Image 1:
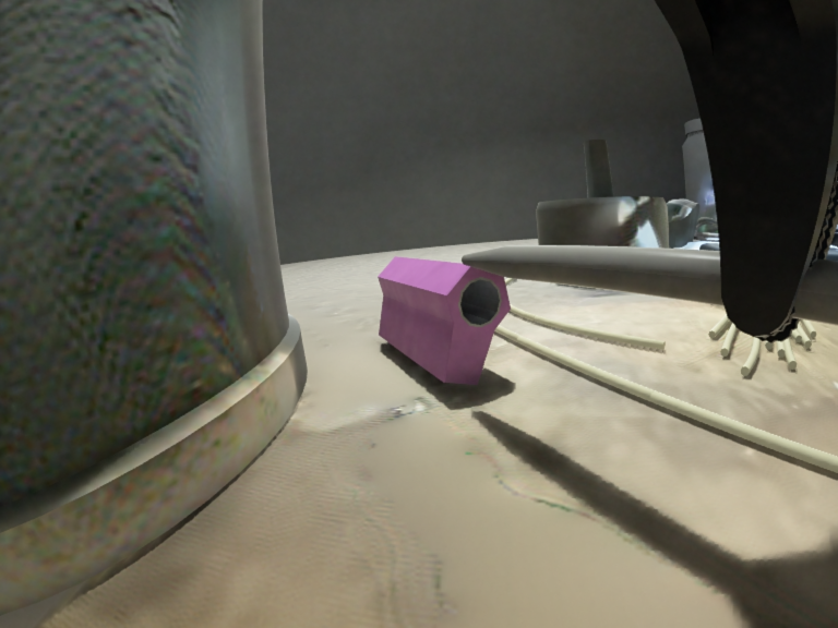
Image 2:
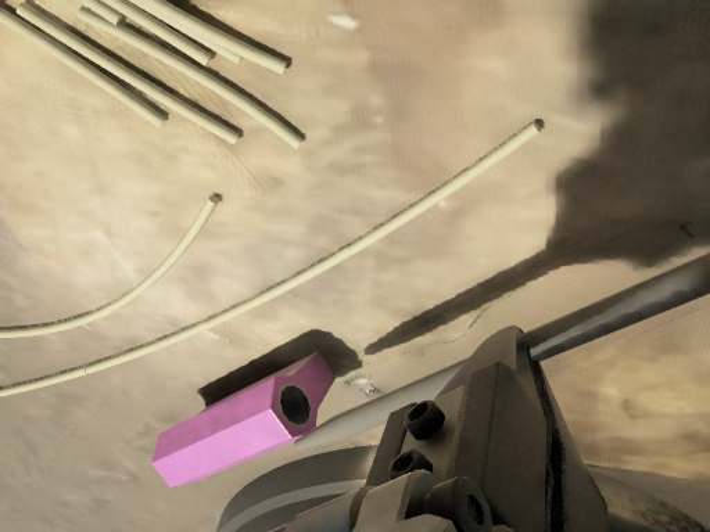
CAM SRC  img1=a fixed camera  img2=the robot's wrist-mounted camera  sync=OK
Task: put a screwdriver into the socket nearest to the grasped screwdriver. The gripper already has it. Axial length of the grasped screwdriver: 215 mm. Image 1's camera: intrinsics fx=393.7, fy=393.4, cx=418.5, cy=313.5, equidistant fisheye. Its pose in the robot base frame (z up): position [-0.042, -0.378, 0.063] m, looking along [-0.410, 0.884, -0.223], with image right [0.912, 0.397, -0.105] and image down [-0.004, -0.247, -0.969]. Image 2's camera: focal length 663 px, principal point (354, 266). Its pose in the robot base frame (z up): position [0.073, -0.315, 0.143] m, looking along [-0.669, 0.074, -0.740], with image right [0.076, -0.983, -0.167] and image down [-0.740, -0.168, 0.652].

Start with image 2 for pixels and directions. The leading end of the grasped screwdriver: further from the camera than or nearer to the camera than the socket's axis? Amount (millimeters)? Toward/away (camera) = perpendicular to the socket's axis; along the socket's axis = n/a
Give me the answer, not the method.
nearer, 5.4 mm
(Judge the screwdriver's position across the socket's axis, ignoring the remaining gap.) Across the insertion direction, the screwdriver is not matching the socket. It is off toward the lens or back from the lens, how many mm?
Toward the lens, 5.4 mm.
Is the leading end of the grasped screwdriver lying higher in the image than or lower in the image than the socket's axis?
lower
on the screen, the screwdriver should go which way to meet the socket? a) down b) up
b
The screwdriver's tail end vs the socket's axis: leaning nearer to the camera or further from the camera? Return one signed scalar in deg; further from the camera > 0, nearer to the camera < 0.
-2
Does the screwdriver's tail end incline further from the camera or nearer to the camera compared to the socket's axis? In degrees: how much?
nearer, 2 degrees
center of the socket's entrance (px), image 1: (480, 302)
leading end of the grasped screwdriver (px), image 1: (466, 259)
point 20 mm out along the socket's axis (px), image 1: (537, 318)
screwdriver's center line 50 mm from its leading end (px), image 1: (684, 274)
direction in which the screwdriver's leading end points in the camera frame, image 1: [-0.42, -0.14, 0.90]
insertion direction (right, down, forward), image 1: [-0.39, -0.17, 0.91]
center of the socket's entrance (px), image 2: (295, 404)
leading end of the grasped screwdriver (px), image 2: (297, 444)
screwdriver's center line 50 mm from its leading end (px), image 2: (463, 375)
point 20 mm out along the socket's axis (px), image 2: (353, 378)
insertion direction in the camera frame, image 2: [-0.73, 0.42, 0.54]
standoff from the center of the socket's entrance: 0.9 mm
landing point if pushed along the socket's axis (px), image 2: (295, 446)
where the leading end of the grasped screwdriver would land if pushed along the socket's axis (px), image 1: (464, 259)
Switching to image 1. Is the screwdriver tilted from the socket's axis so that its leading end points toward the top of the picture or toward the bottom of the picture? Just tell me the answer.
down
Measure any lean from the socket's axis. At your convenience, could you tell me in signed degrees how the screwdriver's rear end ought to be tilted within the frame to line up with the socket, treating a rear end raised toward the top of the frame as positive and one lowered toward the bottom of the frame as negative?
-2°
